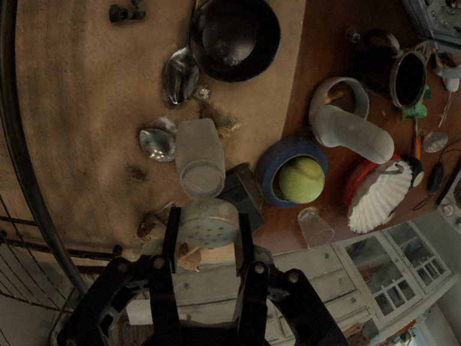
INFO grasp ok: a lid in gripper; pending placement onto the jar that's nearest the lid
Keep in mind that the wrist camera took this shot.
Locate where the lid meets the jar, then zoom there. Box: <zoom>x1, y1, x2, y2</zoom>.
<zoom>140, 150, 260, 270</zoom>
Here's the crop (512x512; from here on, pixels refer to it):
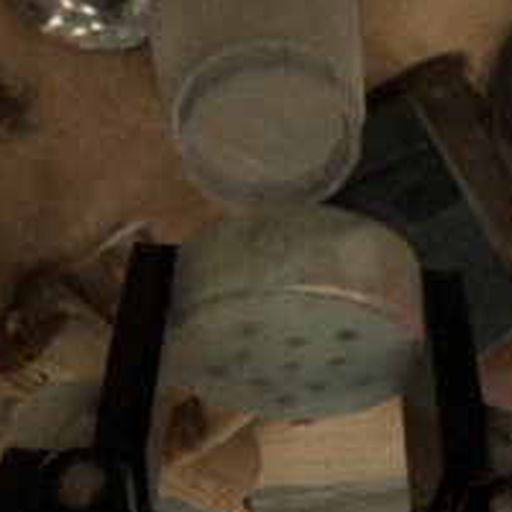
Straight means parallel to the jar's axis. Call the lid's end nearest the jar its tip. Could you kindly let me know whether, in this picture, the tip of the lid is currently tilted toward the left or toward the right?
The tip is tilted toward the right.
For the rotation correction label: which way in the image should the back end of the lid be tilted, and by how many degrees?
Right, 8°
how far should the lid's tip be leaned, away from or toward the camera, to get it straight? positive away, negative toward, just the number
+9°
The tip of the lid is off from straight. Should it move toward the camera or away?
away
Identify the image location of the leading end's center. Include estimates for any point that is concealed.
(292, 279)
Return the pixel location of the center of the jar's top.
(271, 147)
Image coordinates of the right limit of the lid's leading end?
(420, 273)
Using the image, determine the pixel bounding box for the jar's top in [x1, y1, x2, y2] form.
[179, 67, 361, 217]
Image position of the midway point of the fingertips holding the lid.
(293, 293)
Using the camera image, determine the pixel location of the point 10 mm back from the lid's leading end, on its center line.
(291, 332)
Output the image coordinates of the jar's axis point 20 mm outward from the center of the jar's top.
(281, 214)
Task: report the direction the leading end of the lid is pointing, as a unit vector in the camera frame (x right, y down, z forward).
[-0.05, -0.68, 0.73]
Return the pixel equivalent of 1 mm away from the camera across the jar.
4.3
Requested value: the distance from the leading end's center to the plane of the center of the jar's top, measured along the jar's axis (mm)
36.5
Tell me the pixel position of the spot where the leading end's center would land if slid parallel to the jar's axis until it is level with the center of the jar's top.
(272, 146)
